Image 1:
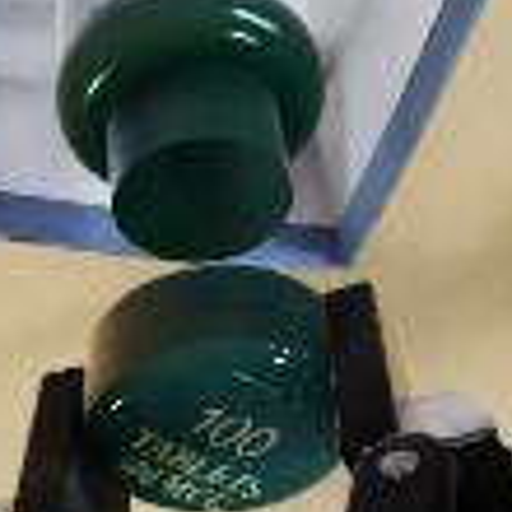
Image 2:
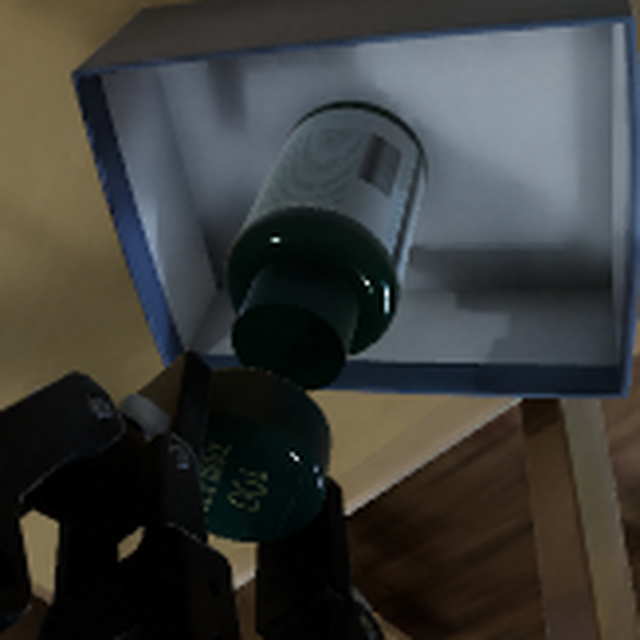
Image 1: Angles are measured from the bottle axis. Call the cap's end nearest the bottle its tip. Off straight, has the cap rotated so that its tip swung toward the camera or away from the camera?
Away from the camera

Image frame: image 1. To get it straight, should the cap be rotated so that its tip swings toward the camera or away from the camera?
Toward the camera
